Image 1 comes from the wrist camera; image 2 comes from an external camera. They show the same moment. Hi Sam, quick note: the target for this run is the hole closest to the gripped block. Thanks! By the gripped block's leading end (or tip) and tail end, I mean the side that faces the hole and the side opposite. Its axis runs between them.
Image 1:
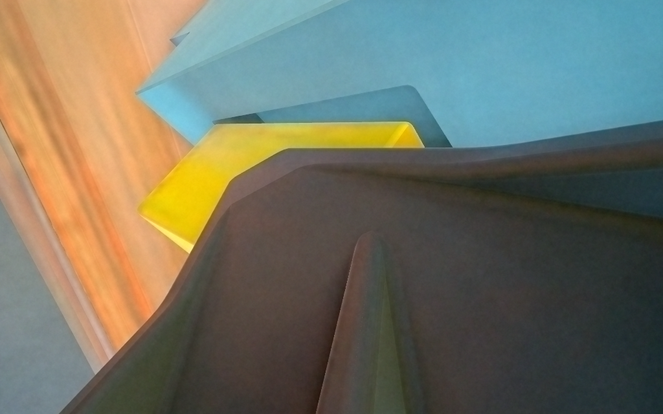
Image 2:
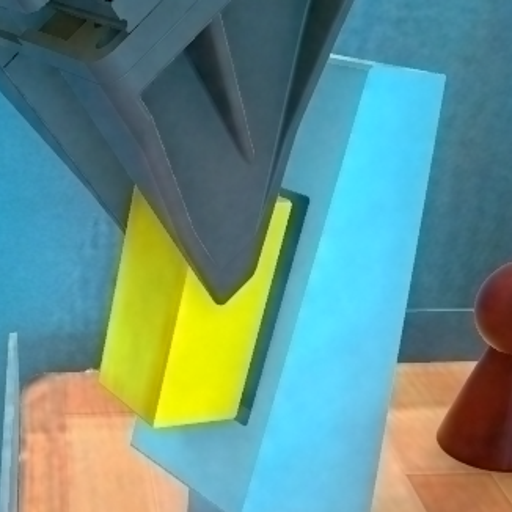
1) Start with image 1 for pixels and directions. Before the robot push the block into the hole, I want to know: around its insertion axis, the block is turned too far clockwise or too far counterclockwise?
Too far clockwise

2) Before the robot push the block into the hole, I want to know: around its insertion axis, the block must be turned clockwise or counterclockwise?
Counterclockwise

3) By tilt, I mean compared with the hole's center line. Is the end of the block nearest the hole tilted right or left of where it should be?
right

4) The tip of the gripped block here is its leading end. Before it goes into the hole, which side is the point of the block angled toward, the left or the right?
It's angled toward the right.
